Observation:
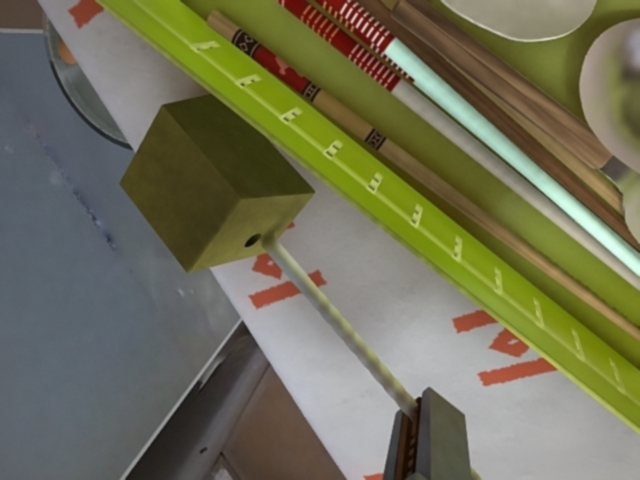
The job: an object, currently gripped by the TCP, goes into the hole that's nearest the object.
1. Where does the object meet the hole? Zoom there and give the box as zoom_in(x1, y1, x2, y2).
zoom_in(230, 200, 330, 300)
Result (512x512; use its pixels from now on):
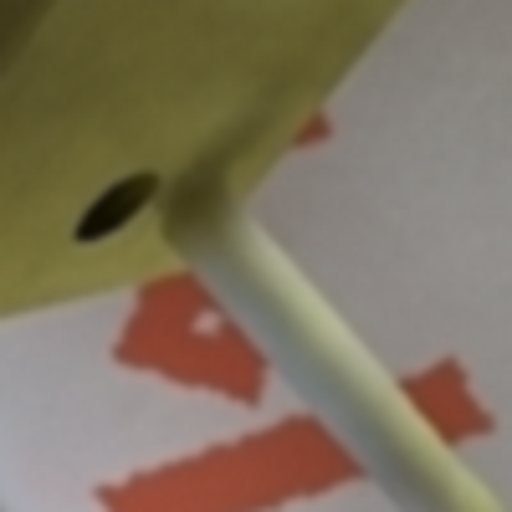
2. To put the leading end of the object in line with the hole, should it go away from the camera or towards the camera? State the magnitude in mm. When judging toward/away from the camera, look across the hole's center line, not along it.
Towards, 5.0 mm
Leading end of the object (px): [186, 202]
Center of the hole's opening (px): [116, 207]
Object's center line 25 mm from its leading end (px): [402, 455]
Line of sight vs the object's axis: 71°
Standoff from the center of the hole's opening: 1.4 mm
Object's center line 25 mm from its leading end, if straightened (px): [400, 456]
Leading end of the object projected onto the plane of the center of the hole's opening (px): [175, 189]
